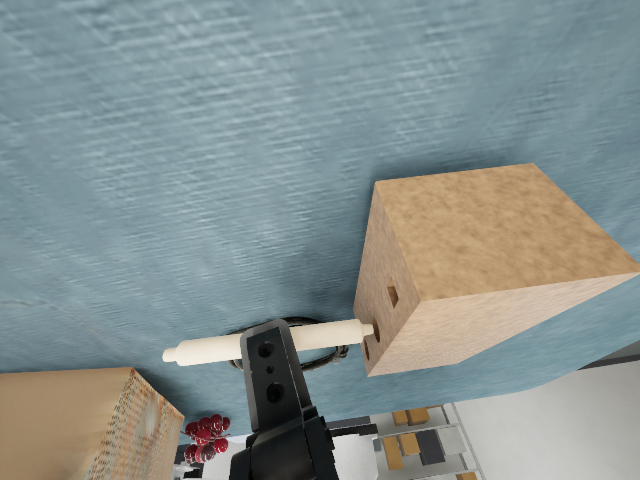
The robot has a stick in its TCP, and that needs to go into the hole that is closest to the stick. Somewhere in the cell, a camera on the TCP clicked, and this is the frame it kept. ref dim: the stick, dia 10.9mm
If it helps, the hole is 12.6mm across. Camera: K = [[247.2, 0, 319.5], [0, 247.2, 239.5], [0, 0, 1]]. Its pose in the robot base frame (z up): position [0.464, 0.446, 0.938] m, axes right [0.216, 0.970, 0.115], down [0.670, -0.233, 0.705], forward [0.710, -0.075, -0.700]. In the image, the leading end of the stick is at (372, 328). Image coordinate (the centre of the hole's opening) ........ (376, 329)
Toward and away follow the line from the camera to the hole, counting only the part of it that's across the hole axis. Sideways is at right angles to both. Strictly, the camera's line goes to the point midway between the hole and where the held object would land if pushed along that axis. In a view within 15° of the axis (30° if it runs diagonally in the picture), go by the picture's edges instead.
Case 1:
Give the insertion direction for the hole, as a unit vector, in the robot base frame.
[0.16, 0.99, 0.00]
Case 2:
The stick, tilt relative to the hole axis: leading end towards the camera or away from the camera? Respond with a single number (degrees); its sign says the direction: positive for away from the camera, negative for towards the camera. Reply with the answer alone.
0.5
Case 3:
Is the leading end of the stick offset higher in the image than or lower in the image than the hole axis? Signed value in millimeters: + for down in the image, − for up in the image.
-0.3
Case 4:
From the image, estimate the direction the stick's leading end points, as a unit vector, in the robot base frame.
[0.17, 0.99, 0.01]
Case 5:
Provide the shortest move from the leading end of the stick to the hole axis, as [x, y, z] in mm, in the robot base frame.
[1.6, -0.3, -0.3]
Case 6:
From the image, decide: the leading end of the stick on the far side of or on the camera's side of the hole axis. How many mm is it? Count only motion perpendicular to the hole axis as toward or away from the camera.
Hard to tell from this view: somewhere between 8.0 mm to the camera's side and 2.0 mm to the far side. I'd look again from closer, or from another side.
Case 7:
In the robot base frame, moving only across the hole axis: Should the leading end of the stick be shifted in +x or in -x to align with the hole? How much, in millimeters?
+x, 1.6 mm
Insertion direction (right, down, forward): [0.99, -0.12, 0.04]
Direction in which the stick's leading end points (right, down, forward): [0.99, -0.11, 0.04]
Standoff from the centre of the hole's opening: 1.8 mm
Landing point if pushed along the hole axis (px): (376, 328)
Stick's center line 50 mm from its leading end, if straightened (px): (270, 343)
